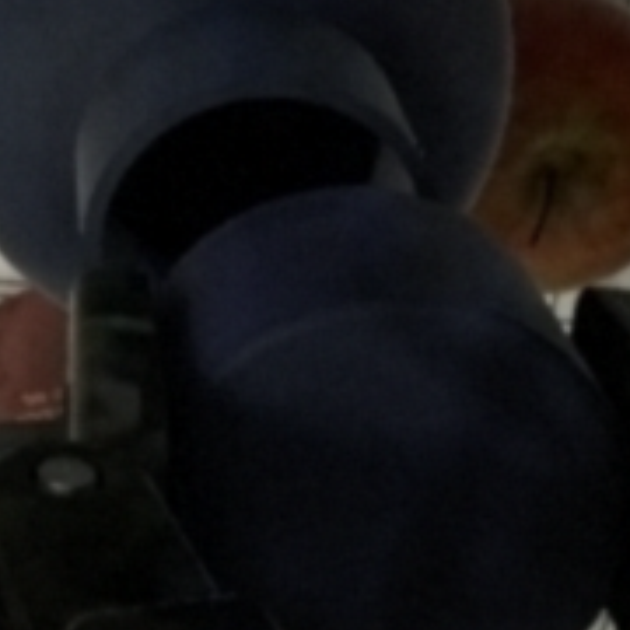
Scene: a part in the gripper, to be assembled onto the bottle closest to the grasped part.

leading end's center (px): (339, 386)
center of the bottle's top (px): (261, 245)
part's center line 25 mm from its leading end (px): (381, 517)
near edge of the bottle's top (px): (216, 84)
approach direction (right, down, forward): [-0.02, -0.45, 0.89]
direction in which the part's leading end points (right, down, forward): [0.00, -0.36, 0.93]
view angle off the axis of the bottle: 28.4°
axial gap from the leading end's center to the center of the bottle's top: 10.8 mm
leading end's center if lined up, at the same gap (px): (274, 298)
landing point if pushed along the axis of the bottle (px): (323, 330)
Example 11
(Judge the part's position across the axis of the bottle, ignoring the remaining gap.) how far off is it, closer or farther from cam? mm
farther, 11.4 mm
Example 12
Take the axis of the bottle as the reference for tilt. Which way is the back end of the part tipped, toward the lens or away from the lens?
Toward the lens
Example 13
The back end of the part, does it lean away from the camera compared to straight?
No
